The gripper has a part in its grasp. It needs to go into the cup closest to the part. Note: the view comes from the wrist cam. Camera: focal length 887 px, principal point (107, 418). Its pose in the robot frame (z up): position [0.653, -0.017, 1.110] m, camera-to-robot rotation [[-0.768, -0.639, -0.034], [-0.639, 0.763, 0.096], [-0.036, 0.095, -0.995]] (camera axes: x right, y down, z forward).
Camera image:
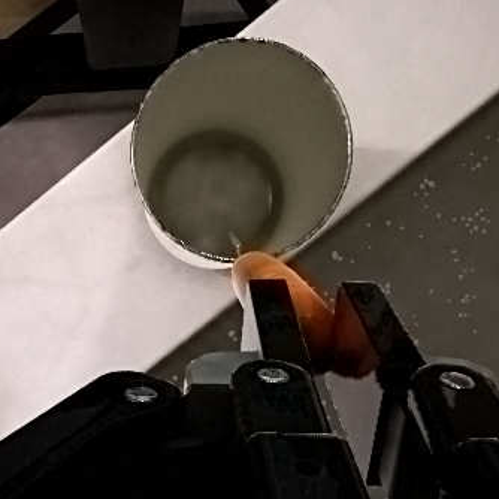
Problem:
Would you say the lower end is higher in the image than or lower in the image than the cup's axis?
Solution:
lower
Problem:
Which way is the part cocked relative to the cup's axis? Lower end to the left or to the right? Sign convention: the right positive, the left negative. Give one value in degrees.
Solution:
-1.0
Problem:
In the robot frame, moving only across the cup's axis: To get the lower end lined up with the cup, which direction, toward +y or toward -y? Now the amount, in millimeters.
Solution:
23.8 mm -y
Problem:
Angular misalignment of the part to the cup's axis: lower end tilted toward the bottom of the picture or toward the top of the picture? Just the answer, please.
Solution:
up
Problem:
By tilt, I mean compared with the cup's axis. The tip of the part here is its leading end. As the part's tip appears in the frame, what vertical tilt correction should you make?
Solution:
Tip tilted down
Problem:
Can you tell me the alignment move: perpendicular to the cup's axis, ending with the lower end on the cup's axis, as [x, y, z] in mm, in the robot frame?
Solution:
[19.5, -23.8, 0.0]
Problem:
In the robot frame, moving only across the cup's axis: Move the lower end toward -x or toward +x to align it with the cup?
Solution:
+x
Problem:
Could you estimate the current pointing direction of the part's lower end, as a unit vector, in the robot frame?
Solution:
[0.17, -0.17, -0.97]
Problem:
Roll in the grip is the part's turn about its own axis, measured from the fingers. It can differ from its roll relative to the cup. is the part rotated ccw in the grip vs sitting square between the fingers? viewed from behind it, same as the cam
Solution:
yes
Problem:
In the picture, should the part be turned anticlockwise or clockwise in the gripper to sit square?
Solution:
clockwise
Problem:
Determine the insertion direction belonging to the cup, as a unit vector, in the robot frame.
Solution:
[0.00, 0.00, -1.00]
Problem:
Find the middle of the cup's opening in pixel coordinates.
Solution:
(241, 151)
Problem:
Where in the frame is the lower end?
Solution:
(240, 254)
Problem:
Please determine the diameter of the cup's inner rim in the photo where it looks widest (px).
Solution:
218
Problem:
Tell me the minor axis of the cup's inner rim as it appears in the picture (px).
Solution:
211
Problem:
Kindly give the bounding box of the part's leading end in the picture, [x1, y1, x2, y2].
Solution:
[227, 230, 252, 278]
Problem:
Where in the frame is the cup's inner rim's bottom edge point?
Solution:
(239, 258)
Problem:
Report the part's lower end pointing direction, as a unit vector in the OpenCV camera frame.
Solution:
[0.02, -0.33, 0.94]
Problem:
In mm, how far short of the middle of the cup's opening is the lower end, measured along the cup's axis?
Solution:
Hard to tell when looking along the axis: roughly 0 to 7 mm. A side view would help.
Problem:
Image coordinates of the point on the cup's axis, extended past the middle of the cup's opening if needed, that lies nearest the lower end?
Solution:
(242, 149)
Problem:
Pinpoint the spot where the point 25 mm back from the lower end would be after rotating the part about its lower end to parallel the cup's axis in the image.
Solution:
(250, 246)
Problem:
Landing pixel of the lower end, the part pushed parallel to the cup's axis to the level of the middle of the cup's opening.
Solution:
(239, 255)
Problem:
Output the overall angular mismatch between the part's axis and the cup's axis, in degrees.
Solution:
13.9
